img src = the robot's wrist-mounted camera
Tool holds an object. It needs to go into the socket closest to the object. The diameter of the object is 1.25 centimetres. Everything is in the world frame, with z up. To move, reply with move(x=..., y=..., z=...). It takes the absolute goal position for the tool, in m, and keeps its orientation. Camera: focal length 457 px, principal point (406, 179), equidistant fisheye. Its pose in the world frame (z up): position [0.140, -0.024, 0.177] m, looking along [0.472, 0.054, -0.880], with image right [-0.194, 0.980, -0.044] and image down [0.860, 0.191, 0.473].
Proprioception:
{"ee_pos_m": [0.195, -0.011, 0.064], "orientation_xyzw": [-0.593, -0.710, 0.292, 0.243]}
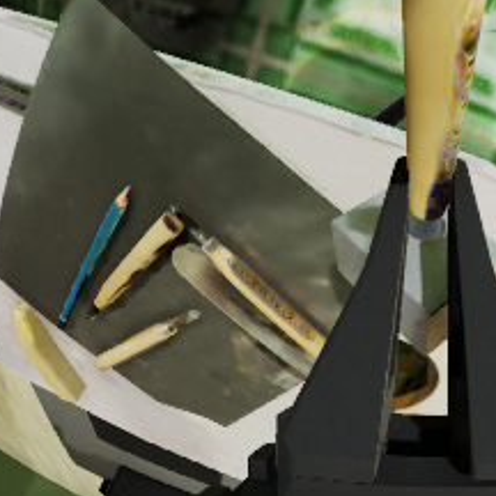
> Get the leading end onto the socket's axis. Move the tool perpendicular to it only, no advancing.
move(x=0.194, y=-0.011, z=0.061)
